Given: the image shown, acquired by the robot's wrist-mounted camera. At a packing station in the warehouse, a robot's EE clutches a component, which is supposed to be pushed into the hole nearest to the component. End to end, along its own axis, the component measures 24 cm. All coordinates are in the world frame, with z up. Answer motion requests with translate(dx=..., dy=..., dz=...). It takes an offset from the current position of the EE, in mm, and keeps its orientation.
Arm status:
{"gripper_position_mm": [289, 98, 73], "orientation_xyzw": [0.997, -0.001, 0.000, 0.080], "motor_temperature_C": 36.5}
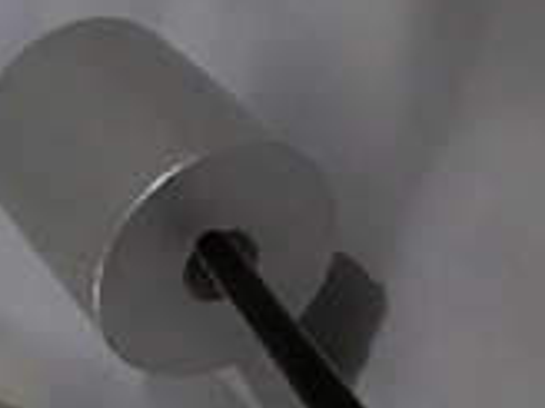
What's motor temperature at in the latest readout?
36.5 C
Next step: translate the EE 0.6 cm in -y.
translate(dx=0, dy=-6, dz=0)
